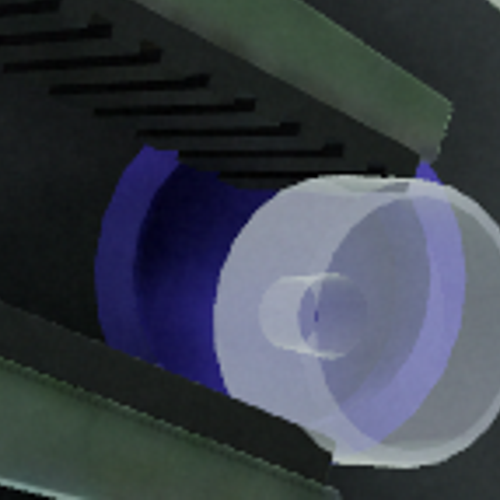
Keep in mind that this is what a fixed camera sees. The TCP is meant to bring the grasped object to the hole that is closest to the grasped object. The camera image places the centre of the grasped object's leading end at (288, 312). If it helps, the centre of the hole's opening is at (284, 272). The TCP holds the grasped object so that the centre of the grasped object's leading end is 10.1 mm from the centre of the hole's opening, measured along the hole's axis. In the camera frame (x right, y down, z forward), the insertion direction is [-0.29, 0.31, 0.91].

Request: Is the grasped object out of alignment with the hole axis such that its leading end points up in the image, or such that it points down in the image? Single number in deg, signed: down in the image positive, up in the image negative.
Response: -6.1
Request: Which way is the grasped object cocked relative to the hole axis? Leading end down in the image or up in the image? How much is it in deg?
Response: 6.1° up
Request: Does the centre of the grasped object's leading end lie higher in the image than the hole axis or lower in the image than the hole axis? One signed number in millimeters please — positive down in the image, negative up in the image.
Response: 4.0
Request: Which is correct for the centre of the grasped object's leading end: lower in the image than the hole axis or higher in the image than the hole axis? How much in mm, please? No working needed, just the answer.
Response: 4.0 mm lower
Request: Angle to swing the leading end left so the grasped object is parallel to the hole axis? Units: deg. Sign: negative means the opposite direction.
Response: -19.1
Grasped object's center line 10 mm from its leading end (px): (362, 317)
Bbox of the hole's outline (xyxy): [132, 120, 431, 431]
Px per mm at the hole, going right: 12.1
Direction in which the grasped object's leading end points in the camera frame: [-0.58, 0.16, 0.80]
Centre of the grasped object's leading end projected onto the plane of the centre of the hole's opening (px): (260, 323)
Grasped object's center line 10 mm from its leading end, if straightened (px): (320, 300)
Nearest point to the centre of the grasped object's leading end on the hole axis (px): (314, 258)
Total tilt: 20.2°
